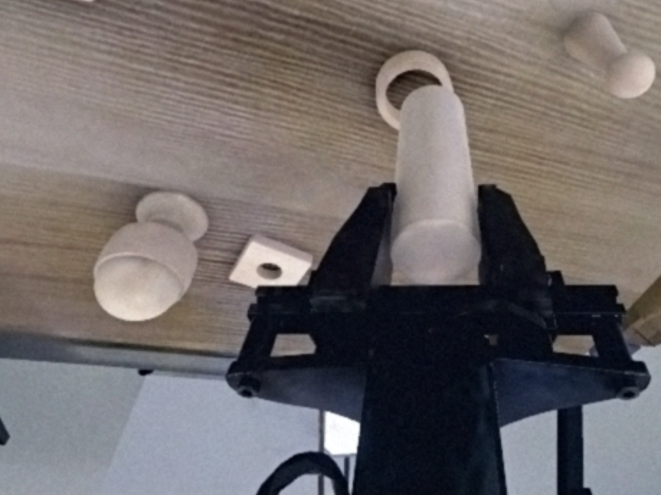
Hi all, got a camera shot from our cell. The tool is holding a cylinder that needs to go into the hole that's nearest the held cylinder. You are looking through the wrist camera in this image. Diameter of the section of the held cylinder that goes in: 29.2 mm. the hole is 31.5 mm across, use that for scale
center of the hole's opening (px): (415, 99)
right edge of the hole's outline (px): (445, 92)
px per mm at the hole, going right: 1.9
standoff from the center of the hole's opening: 30.2 mm
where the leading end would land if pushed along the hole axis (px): (425, 86)

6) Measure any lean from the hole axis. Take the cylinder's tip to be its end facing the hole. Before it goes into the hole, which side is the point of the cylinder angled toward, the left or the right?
It's angled toward the right.

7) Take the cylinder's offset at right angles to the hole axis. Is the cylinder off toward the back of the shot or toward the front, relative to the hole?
Toward the front

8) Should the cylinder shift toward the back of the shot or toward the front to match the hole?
Toward the back
